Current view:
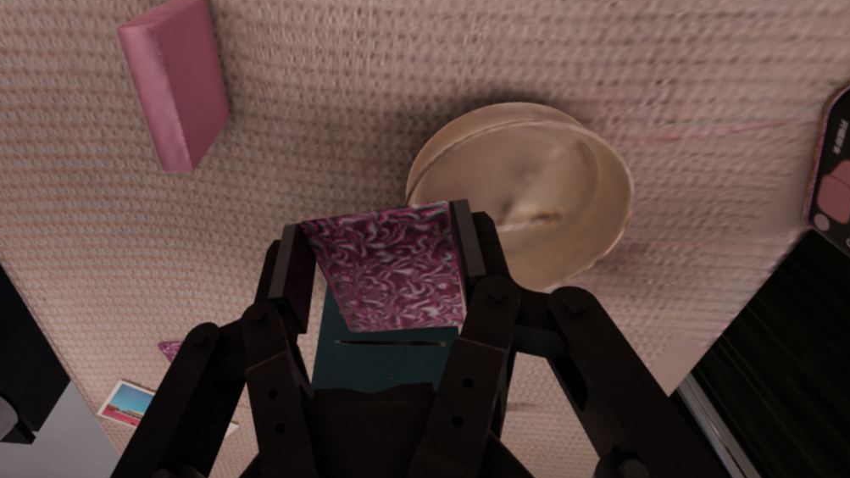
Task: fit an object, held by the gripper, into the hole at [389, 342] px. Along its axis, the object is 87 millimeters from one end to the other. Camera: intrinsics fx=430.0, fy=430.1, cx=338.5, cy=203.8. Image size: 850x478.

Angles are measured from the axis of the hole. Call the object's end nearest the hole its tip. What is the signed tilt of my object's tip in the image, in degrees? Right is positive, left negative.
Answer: 8°
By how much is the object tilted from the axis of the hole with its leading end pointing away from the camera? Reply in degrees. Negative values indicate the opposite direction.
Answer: 9
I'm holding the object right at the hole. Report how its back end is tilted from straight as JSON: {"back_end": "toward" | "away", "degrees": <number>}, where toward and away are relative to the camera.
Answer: {"back_end": "toward", "degrees": 9}
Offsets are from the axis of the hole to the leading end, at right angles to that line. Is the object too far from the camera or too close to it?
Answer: Too close to the camera, by 20.5 mm.
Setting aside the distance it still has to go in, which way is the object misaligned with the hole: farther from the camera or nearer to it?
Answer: Nearer
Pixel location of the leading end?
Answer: [405, 328]
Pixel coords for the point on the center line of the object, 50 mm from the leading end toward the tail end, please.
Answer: [388, 270]
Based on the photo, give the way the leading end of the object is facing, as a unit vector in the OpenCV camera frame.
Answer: [0.25, 0.69, 0.68]
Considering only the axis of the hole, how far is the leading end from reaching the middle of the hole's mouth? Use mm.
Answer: 39.0 mm
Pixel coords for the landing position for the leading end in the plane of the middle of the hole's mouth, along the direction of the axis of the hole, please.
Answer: [406, 373]
